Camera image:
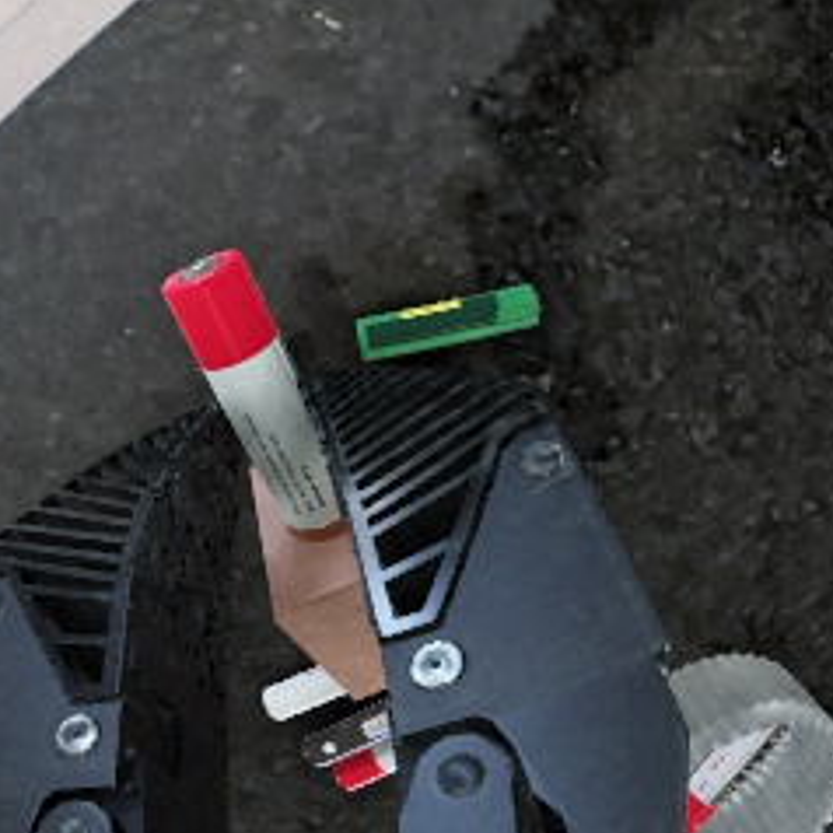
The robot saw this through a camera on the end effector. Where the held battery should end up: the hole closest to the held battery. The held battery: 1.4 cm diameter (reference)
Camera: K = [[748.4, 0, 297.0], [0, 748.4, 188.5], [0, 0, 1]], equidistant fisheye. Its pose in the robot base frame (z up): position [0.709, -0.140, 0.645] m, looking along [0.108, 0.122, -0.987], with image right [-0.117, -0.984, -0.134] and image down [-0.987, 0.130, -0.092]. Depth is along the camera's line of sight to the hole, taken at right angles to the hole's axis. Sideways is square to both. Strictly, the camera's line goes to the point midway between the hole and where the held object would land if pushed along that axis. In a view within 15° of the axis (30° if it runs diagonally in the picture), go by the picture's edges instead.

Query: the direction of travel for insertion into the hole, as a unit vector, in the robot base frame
[-0.83, -0.30, -0.47]
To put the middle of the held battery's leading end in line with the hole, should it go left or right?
right
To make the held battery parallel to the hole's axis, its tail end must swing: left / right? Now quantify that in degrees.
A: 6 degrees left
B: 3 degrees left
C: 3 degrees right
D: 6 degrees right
A
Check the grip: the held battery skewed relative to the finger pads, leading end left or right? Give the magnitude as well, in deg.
right, 4 degrees
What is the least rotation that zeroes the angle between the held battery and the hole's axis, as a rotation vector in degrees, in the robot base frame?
[2, -10, 3]
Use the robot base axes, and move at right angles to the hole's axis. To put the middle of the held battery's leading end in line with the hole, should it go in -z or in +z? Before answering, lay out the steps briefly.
Move right ≈ 1.9 mm, along [0.45, -0.85, -0.26]
Move away from the camera ≈ 1.4 mm, along [0.32, 0.43, -0.84]
z: 1.9 × -0.26 + 1.4 × -0.84 = -1.7 mm
Final answer: -z
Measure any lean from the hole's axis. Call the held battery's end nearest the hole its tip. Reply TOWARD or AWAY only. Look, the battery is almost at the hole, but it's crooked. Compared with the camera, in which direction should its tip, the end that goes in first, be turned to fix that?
AWAY
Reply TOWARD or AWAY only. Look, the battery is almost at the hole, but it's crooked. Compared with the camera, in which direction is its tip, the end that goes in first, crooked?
TOWARD
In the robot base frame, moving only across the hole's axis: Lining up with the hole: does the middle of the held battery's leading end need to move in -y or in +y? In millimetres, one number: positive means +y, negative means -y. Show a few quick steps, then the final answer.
Move right ≈ 1.9 mm, along [0.45, -0.85, -0.26]
Move away from the camera ≈ 1.4 mm, along [0.32, 0.43, -0.84]
y: 1.9 × -0.85 + 1.4 × 0.43 = -1.0 mm
Final answer: -1.0
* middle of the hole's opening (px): [330, 500]
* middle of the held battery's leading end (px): [321, 504]
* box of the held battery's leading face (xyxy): [285, 480, 357, 530]
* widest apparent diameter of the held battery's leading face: 77 px
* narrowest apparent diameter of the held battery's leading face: 41 px
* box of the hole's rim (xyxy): [283, 460, 379, 542]
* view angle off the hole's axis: 49 degrees
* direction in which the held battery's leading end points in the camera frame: [0.40, 0.90, 0.18]
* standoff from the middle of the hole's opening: 1.6 mm
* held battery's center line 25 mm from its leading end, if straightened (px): [254, 411]
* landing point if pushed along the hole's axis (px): [325, 510]
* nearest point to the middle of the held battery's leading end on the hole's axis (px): [327, 494]
